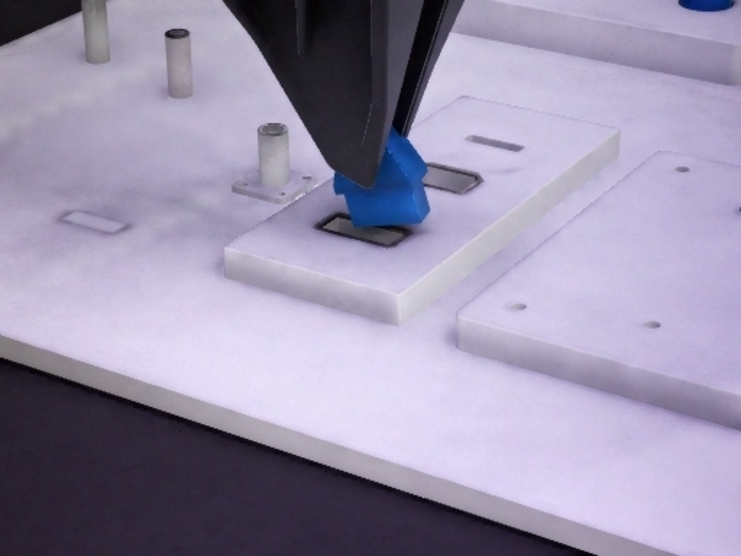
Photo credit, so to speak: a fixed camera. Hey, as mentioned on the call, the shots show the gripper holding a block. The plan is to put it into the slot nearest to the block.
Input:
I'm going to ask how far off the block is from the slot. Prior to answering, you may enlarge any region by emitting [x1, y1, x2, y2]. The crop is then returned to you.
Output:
[270, 80, 520, 330]
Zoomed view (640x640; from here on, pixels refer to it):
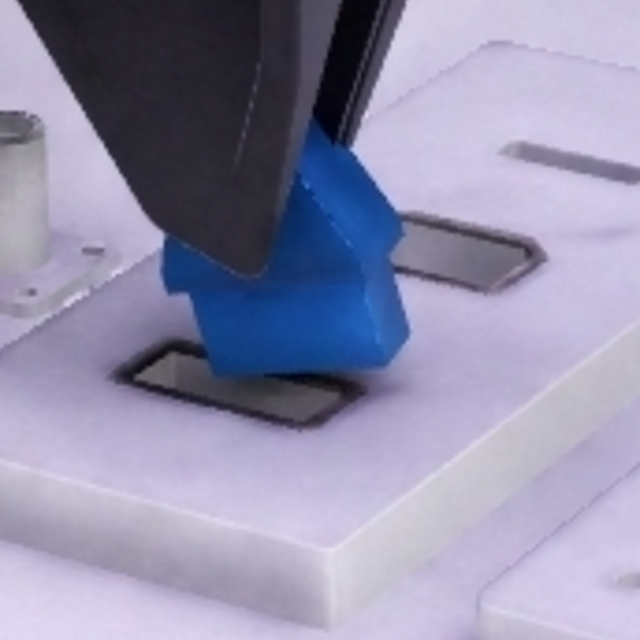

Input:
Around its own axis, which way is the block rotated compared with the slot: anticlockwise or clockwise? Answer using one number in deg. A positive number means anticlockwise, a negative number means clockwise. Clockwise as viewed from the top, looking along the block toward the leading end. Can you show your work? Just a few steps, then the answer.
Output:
Across its leading end, its midline runs from (226, 359) to (399, 351)
Matched to the slot, that would run from (233, 352) to (393, 358)
So it's rolled about 9° anticlockwise
Final answer: 9

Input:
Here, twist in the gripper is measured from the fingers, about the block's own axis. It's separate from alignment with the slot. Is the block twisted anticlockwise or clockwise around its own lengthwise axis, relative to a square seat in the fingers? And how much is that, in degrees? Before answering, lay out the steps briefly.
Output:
Across its leading end, its midline runs from (226, 359) to (399, 351)
Square in the fingers, that would run from (233, 352) to (392, 358)
So it's rolled about 9° anticlockwise
Final answer: 9° anticlockwise

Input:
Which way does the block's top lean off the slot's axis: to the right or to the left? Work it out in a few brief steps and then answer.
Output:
Leading end at (312, 355)
10 mm back along its center line: (284, 262)
If it were straight, that would be at (311, 258)
The difference has a component of 26.4 px to the left
At about 10.71 px/mm, that's 26.4 / 10.71 = 2.5 mm
Its top leans asin(2.5 / 10) = 14° that way, so its leading end points to the right
Final answer: Left

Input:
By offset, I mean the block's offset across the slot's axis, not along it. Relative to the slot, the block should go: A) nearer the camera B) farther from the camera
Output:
B

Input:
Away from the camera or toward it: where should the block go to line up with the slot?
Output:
Away from it

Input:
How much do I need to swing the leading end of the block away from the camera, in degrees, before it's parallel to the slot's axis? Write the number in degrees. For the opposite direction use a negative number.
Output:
-1

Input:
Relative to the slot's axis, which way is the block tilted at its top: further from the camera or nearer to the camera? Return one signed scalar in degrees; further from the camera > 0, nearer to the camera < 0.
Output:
-1

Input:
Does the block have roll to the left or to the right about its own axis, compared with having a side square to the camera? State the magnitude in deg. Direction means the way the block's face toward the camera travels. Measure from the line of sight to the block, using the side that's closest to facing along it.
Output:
30° left

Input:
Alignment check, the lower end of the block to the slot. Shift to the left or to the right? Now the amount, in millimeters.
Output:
7.2 mm left

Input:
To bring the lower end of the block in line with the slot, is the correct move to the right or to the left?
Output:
Left

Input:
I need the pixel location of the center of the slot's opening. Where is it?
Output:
(236, 383)

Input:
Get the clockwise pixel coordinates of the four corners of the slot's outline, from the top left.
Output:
(122, 377), (171, 344), (351, 389), (304, 423)

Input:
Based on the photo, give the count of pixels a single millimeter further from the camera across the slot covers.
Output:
4.5

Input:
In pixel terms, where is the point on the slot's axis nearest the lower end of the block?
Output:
(235, 350)

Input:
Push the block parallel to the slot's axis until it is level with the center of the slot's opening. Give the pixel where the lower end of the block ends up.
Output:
(312, 387)
